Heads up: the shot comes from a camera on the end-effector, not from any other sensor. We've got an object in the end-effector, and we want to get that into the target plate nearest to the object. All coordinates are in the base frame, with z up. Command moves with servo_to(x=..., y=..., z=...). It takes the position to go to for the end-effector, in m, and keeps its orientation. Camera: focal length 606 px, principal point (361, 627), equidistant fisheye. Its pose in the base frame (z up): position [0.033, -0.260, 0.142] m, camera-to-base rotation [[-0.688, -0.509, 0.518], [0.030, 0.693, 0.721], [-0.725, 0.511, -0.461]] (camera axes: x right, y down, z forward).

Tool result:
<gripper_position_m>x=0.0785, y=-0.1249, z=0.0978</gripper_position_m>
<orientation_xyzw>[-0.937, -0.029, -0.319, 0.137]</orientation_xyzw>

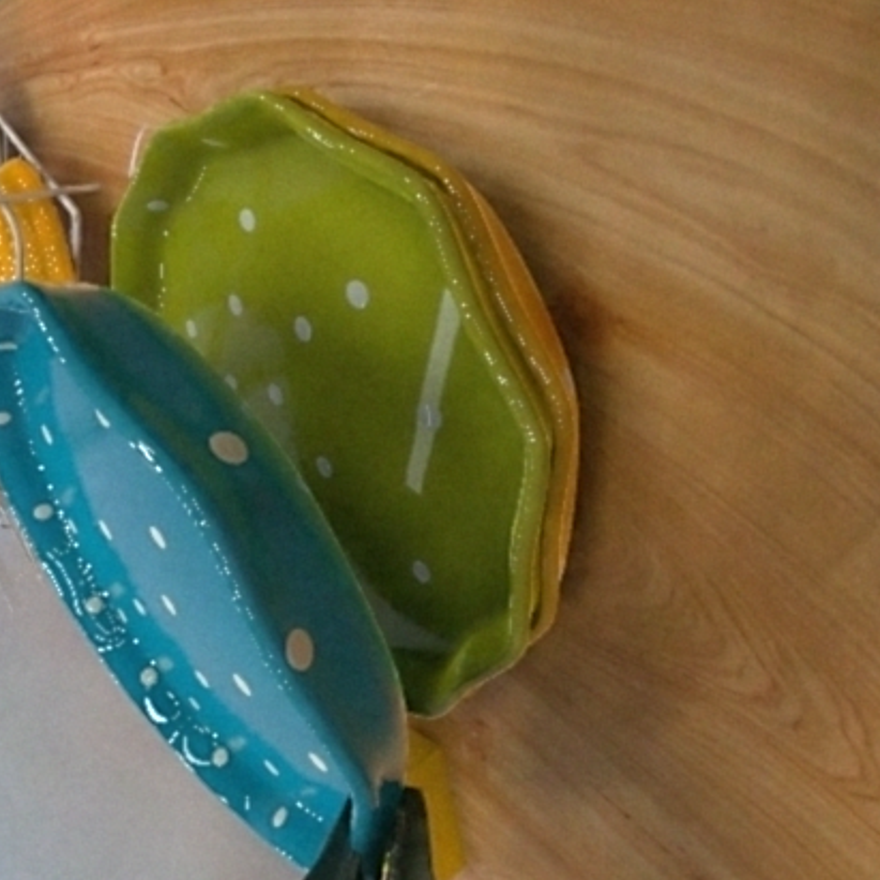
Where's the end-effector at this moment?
x=0.0785, y=-0.1249, z=0.0978
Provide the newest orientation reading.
[-0.937, -0.029, -0.319, 0.137]
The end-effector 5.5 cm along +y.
servo_to(x=0.0785, y=-0.0699, z=0.0978)
